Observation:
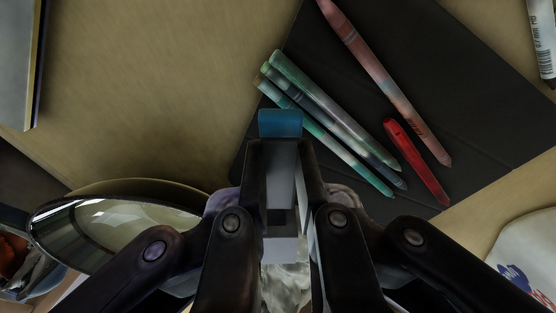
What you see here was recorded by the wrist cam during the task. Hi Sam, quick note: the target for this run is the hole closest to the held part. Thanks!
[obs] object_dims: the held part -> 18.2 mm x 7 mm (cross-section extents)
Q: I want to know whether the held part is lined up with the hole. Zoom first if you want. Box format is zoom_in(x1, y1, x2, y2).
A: zoom_in(200, 90, 340, 230)
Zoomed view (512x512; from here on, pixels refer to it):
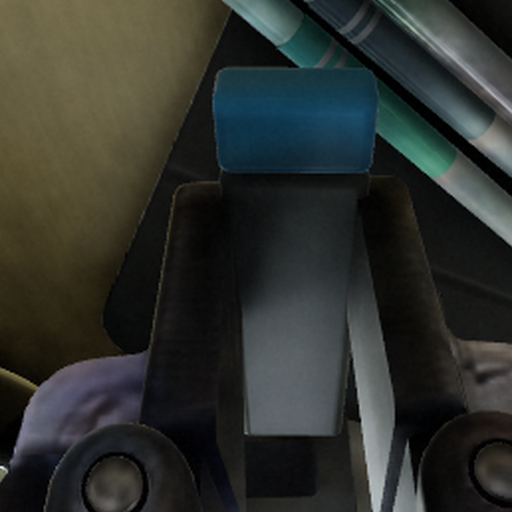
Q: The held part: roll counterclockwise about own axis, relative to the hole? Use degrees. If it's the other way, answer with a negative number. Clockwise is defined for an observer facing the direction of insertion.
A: -1
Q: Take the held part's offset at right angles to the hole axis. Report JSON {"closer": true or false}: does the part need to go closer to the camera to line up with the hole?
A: {"closer": true}
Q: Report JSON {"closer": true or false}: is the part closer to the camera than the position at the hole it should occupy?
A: {"closer": false}
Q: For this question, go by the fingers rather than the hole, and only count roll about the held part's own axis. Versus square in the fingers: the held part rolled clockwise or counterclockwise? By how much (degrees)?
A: clockwise, 2°
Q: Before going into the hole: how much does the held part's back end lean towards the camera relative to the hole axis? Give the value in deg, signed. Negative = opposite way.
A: 7
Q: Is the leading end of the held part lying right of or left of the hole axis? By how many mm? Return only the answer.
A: right, 6.6 mm
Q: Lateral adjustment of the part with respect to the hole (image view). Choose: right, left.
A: Left
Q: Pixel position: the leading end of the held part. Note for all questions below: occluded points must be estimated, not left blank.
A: (291, 421)
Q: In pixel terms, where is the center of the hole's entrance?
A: (257, 468)
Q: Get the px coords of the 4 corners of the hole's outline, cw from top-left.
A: (199, 442), (316, 440), (320, 496), (193, 498)
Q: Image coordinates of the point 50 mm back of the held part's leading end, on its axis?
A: (294, 223)
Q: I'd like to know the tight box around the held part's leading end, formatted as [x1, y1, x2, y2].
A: [241, 404, 341, 439]
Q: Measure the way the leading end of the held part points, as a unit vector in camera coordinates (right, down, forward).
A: [0.00, 0.71, 0.71]
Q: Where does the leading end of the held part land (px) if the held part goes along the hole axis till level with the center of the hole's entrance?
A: (291, 459)
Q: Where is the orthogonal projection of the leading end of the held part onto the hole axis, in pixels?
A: (255, 430)
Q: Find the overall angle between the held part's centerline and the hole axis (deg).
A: 7°
